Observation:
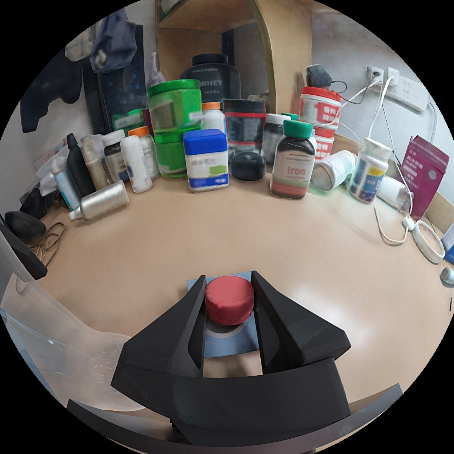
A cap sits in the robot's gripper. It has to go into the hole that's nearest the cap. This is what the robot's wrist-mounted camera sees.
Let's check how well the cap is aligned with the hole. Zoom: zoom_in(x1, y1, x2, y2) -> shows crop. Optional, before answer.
zoom_in(170, 270, 290, 390)
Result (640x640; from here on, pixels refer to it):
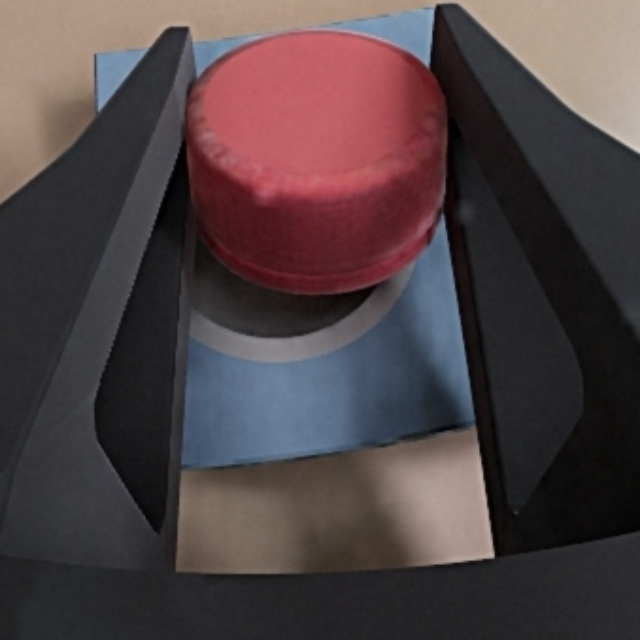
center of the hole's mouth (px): [275, 225]
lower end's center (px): [318, 201]
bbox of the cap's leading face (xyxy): [193, 122, 443, 296]
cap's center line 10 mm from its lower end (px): [316, 146]
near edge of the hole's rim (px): [291, 337]
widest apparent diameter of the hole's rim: 238 px
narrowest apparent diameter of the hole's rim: 217 px
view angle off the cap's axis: 44°
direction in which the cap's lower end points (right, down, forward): [0.03, 0.95, 0.32]
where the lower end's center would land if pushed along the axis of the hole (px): [320, 227]
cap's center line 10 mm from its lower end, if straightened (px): [316, 175]
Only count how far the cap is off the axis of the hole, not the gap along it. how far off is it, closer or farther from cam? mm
closer, 1.2 mm
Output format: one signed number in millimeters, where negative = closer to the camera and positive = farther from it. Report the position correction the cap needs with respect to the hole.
1.2
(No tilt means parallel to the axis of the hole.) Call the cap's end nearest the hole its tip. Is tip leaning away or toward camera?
toward
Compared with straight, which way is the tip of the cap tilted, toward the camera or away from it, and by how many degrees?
Toward the camera, 26°
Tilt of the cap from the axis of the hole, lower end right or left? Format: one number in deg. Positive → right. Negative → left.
-3
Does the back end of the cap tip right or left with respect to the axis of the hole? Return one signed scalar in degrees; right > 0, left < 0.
+3
